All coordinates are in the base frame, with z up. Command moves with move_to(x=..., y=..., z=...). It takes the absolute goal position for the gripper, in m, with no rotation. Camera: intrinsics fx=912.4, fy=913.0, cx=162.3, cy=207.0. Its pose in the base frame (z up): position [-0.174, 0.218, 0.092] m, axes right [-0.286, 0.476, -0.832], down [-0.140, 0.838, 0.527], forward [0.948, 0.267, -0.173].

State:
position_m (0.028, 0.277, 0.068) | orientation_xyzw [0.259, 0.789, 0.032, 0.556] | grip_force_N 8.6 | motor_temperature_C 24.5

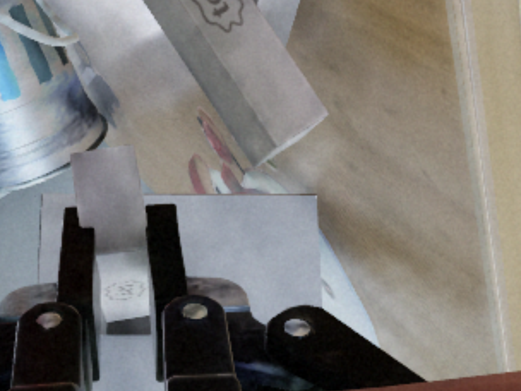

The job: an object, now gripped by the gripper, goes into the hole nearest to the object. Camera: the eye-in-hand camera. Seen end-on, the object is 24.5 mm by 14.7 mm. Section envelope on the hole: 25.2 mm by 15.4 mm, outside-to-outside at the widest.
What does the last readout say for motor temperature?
24.5 C

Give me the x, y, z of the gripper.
(0.028, 0.277, 0.068)
